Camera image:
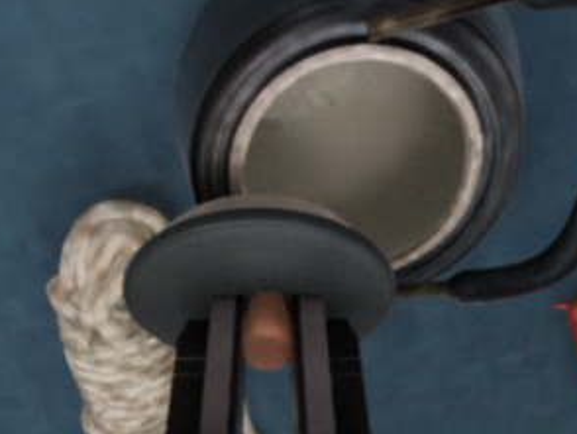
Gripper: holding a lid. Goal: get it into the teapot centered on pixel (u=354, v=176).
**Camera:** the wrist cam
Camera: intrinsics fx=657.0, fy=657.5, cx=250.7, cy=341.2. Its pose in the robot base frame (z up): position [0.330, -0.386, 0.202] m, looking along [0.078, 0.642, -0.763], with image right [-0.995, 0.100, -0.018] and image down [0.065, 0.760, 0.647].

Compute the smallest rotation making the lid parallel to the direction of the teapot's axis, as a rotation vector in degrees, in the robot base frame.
[22, -2, 0]
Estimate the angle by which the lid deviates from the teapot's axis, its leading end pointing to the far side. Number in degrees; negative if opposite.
-21
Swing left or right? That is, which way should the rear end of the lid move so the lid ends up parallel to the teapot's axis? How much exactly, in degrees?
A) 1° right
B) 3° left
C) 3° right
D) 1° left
C
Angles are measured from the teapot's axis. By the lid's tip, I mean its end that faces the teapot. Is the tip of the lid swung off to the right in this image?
Yes.
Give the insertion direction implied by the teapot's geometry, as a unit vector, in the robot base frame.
[0.00, 0.00, -1.00]
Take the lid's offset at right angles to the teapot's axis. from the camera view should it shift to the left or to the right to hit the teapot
to the right
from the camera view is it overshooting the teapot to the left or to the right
to the left
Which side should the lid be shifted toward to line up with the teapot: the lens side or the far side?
the lens side
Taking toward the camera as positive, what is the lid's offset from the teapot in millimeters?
-12 mm
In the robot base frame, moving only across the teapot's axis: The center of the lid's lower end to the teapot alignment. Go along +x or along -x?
-x
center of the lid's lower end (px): (259, 260)
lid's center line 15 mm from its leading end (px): (258, 315)
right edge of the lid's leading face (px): (362, 253)
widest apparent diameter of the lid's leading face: 206 px
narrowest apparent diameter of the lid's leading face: 120 px
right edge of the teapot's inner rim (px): (469, 163)
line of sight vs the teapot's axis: 27°
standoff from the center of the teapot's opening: 14 mm
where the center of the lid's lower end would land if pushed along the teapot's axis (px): (259, 230)
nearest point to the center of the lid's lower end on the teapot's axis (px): (360, 204)
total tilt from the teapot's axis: 22°
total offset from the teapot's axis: 27 mm
